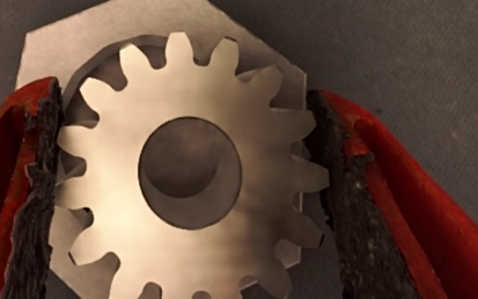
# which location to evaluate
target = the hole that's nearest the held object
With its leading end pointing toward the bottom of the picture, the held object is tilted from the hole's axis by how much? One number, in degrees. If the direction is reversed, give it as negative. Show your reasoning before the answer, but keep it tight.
Leading end at (179, 155)
20 mm back along its center line: (187, 167)
If it were straight, that would be at (187, 159)
The difference has a component of 8.0 px toward the bottom of the picture
At about 6.78 px/mm, that's 8.0 / 6.78 = 1.2 mm
Its back end leans asin(1.2 / 20) = 3° that way, so its leading end points toward the top of the picture
Final answer: -3

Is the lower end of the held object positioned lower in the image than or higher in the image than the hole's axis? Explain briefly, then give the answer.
Leading end at (179, 155), hole at (153, 139)
Gap along the axis ≈ 7.0 mm
Pushed straight in, it lands at (177, 154)
Its miss has a component of 14.7 px toward the bottom of the picture
Scale that way ≈ 5.18 px/mm
Offset = 14.7 / 5.18 = 2.8 mm
Final answer: Lower

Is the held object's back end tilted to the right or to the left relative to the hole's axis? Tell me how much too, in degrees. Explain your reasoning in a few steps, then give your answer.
Leading end at (179, 155)
20 mm back along its center line: (187, 167)
If it were straight, that would be at (187, 159)
The difference has a component of 0.0 px to the left
At about 6.23 px/mm, that's 0.0 / 6.23 = 0.0 mm
Its back end leans asin(0.0 / 20) = 0° that way
Final answer: 0°
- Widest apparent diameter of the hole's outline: 224 px
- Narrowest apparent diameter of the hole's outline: 207 px
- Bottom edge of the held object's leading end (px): (182, 280)
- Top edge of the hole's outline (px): (152, 34)
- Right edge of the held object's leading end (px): (289, 155)
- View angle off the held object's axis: 6°
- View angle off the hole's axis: 1°
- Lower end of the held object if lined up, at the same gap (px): (154, 139)
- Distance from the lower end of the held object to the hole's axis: 5.7 mm
